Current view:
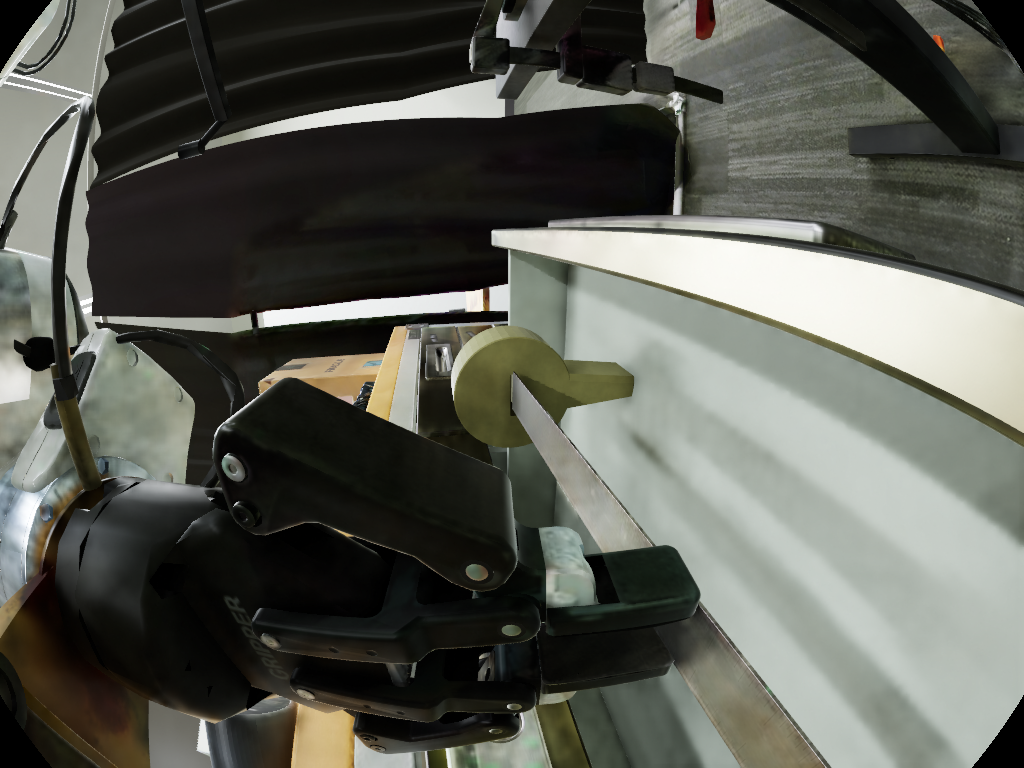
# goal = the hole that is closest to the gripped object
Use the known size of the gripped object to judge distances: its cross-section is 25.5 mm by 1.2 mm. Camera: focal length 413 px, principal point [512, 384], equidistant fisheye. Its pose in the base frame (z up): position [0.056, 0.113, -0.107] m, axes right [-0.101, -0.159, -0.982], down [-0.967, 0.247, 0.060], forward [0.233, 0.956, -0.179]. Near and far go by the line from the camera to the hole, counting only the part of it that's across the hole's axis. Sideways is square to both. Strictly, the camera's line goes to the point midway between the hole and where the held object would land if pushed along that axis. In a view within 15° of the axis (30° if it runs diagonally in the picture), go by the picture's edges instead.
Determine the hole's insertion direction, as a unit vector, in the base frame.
[0.57, 0.82, 0.00]

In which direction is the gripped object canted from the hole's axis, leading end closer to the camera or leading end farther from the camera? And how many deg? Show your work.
If it were straight, the gripped object would be seen about 24° from end-on
It's seen about 24° from end-on
Its rear end leans 24 - 24 = 0°
Final answer: 0°

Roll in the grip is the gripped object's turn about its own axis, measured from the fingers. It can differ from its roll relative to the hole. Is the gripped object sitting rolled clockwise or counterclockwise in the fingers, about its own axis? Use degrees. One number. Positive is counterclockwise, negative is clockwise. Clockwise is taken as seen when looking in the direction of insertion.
-2

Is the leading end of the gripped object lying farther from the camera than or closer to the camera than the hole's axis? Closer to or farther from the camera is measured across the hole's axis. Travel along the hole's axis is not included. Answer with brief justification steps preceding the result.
Leading end at [513, 390], hole at [514, 395]
Gap along the axis ≈ 3.4 mm
Pushed straight in, it lands at [512, 388]
Its miss has a component of 7.3 px closer to the camera
Scale that way ≈ 1.39 px/mm
Offset = 7.3 / 1.39 = 5.3 mm
Final answer: closer

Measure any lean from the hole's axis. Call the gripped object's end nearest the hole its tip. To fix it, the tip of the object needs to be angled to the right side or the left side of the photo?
It needs to be angled to the right side.

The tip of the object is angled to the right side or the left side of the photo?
It is angled to the left side.

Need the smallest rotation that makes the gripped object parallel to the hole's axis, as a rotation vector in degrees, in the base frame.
[-2, 1, -2]

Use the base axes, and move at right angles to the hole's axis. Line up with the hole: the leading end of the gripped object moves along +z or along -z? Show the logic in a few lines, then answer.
Move right ≈ -1.1 mm, along [0.36, -0.25, -0.90]
Move farther from the camera ≈ 5.3 mm, along [-0.74, 0.52, -0.43]
z: -1.1 × -0.9 + 5.3 × -0.43 = -1.3 mm
Final answer: -z

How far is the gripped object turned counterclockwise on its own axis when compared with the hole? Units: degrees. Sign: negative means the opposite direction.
-2

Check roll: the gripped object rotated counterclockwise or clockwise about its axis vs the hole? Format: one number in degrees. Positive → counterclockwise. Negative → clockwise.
-2
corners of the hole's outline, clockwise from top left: [510, 374], [518, 374], [517, 415], [510, 416]
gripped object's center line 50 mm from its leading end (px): [535, 420]
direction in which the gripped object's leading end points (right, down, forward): [-0.23, -0.32, 0.92]
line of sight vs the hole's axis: 25°
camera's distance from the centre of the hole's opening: 27.2 cm
